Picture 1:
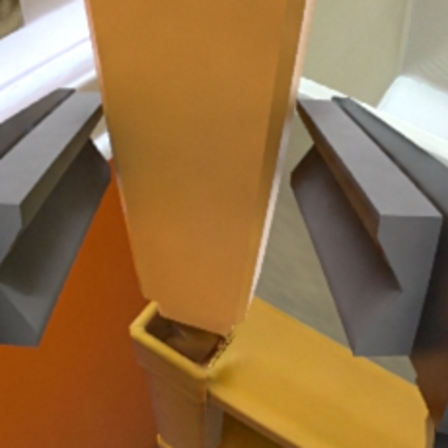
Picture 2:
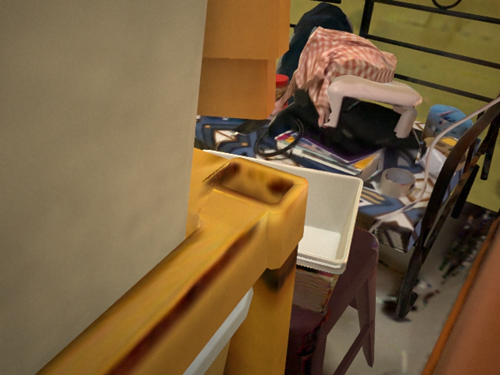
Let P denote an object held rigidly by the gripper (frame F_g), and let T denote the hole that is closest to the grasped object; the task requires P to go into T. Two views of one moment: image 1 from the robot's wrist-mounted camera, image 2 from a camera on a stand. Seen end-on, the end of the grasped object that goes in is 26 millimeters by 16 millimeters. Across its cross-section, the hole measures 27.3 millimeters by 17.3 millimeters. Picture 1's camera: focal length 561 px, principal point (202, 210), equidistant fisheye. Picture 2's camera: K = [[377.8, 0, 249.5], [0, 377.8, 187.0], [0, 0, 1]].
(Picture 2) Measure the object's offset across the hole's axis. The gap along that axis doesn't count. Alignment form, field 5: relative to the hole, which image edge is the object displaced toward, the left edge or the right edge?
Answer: Left edge
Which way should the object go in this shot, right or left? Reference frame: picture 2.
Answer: It should go right.
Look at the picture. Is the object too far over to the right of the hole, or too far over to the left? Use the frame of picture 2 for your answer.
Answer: left
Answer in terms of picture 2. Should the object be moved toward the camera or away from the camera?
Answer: toward the camera
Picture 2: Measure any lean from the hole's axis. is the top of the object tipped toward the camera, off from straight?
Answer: no
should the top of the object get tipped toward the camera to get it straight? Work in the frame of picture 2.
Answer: yes
